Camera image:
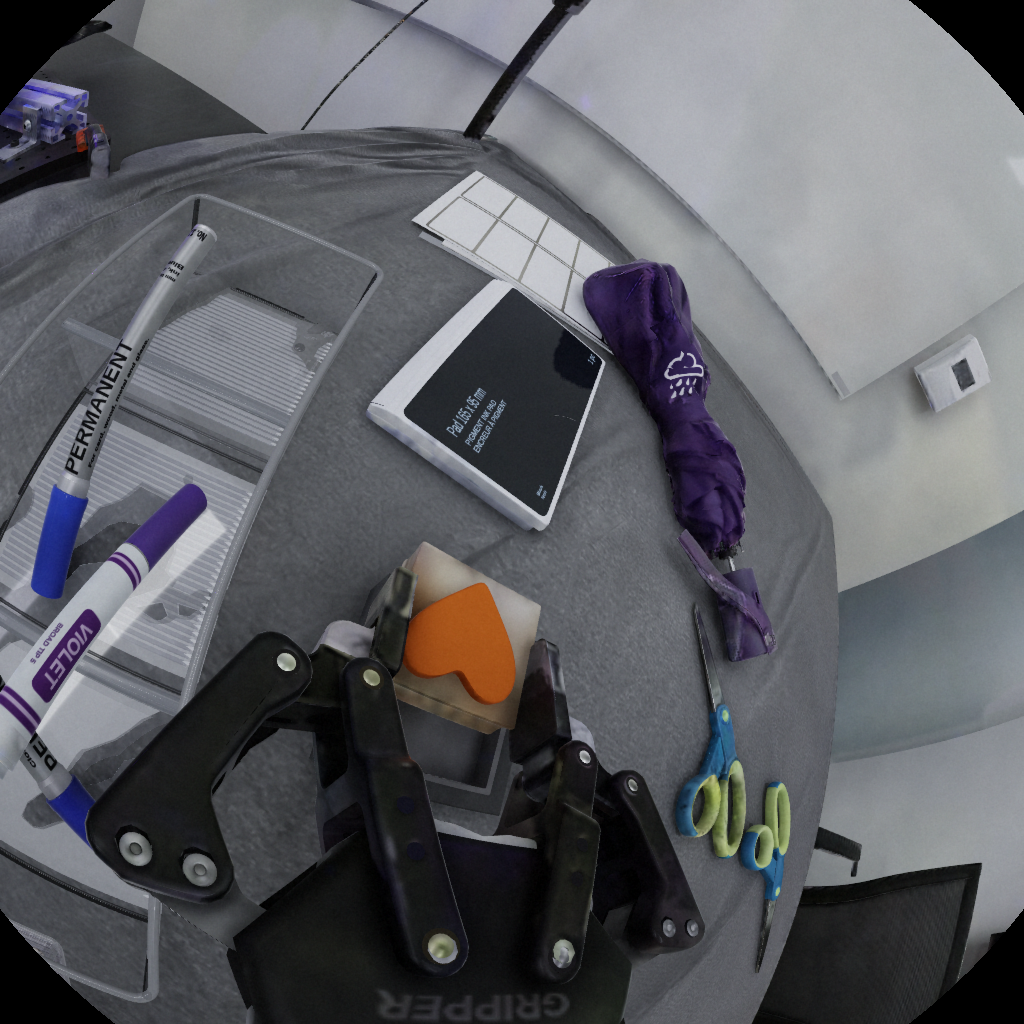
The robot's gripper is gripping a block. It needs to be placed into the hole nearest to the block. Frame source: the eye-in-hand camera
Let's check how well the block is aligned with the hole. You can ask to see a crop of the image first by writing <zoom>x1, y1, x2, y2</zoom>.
<zoom>120, 400, 620, 900</zoom>
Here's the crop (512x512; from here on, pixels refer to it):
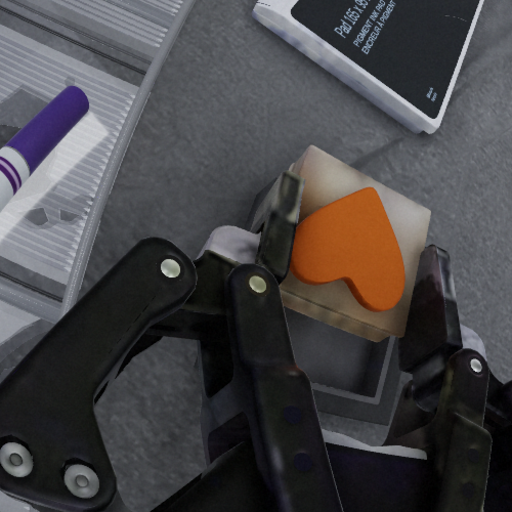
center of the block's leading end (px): (331, 254)
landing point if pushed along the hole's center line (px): (304, 262)
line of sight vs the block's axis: 30°
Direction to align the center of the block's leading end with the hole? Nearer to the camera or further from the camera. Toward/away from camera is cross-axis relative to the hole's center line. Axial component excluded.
further
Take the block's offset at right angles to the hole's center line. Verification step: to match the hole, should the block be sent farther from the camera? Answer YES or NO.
YES
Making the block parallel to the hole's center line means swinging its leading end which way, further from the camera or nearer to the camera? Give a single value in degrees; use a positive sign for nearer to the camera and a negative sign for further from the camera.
-3
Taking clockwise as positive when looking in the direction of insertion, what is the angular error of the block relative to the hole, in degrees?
3°
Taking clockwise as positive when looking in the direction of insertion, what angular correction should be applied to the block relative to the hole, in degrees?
-3°
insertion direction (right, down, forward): [-0.54, 0.38, 0.75]
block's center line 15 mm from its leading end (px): (352, 243)
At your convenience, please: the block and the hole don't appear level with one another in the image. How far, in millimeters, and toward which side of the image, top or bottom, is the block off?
Toward the top, 26 mm
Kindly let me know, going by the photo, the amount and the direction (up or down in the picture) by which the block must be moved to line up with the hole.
Down, 26 mm
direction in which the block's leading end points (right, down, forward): [-0.56, 0.47, 0.68]
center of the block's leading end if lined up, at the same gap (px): (364, 325)
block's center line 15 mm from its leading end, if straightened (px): (350, 248)
